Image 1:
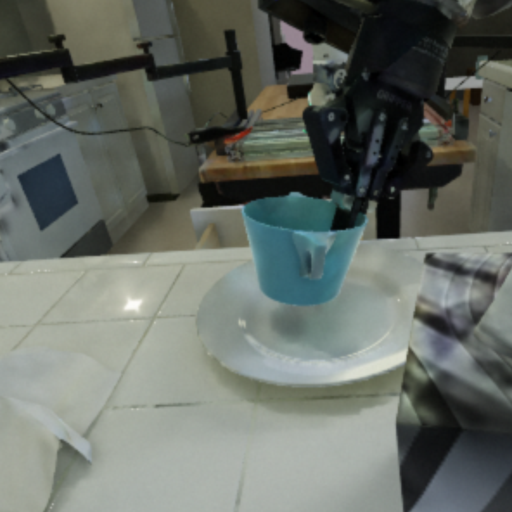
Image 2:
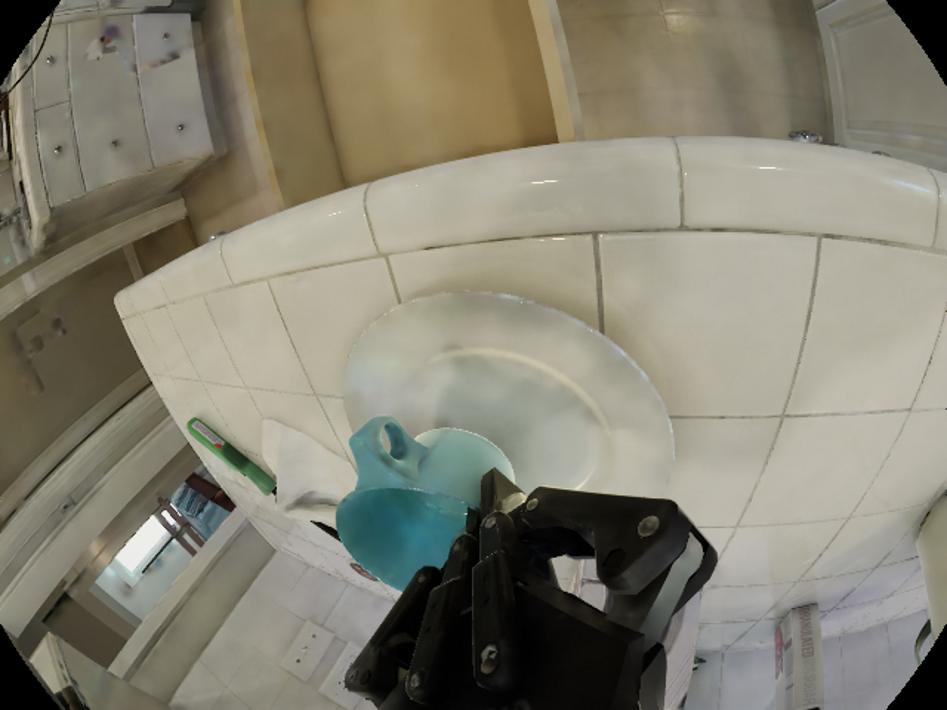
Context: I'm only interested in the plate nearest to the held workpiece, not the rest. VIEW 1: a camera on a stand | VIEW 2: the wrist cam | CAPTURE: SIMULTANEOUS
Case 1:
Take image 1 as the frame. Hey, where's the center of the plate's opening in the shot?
(321, 296)
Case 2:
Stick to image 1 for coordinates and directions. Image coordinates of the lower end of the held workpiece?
(299, 288)
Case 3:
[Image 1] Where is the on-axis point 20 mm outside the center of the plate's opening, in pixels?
(319, 276)
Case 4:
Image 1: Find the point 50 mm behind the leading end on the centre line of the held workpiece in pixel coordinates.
(303, 231)
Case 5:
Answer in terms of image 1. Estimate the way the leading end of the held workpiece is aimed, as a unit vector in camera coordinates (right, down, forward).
[-0.09, 0.91, 0.41]
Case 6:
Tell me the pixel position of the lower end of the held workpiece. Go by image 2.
(458, 471)
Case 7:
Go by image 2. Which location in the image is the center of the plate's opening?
(490, 457)
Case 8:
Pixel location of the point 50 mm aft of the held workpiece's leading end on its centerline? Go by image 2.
(435, 533)
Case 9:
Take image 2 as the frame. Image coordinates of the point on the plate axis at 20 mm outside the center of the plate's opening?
(479, 482)
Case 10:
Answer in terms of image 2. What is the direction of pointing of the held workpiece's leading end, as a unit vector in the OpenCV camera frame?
[0.21, -0.40, 0.89]
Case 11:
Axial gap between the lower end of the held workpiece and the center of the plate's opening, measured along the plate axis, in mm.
11.4 mm
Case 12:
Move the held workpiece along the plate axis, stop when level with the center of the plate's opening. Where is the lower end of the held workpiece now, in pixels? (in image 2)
(465, 458)
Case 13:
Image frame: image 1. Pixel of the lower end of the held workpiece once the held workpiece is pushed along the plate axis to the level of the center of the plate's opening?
(300, 299)
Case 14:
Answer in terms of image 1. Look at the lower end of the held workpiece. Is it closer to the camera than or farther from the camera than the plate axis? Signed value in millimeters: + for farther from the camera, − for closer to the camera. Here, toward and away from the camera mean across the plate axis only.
-1.9
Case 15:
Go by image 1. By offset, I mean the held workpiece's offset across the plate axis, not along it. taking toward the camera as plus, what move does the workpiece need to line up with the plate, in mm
-1.9 mm
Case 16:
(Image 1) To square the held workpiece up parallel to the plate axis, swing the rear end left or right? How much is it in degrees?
left, 9.3 deg
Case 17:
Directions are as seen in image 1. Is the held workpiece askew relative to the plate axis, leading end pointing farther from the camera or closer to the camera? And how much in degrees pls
closer, 6.1 deg
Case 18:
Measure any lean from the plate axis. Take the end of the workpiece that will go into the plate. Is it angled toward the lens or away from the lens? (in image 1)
Toward the lens
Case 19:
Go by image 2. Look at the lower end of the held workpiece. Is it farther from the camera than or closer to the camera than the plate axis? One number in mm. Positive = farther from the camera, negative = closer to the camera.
11.1
